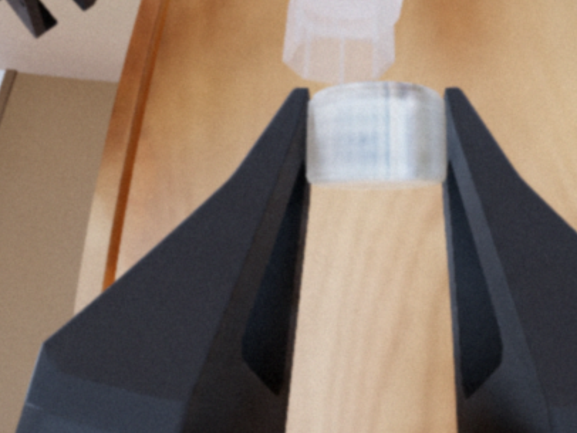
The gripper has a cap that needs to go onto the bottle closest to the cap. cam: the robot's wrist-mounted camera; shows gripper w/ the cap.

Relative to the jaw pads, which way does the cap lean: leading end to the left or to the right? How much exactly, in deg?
left, 1°

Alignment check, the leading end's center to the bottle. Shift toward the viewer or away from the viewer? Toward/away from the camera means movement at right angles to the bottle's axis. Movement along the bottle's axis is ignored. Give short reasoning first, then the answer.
Leading end at (376, 96), bottle at (338, 62)
Gap along the axis ≈ 6.5 mm
Pushed straight on, it lands at (376, 69)
Its miss has a component of 7.0 px away from the viewer
Scale that way ≈ 2.14 px/mm
Offset = 7.0 / 2.14 = 3.3 mm
Answer: toward

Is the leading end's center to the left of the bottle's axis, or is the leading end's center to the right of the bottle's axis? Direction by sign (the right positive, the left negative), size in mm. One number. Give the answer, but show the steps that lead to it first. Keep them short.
Leading end at (376, 96), bottle at (338, 62)
Gap along the axis ≈ 6.5 mm
Pushed straight on, it lands at (376, 69)
Its miss has a component of 38.6 px to the right
Scale that way ≈ 4.61 px/mm
Offset = 38.6 / 4.61 = 8.4 mm
Answer: 8.4

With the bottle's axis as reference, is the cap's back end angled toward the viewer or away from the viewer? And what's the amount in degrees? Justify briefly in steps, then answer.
If it were straight, the cap would be seen about 65° from end-on
It's seen about 76° from end-on
Its back end leans 76 - 65 = 11° away from the viewer, so its leading end points toward the viewer
Answer: away, 11°
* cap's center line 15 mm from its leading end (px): (376, 165)
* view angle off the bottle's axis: 62°
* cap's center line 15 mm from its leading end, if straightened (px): (375, 162)
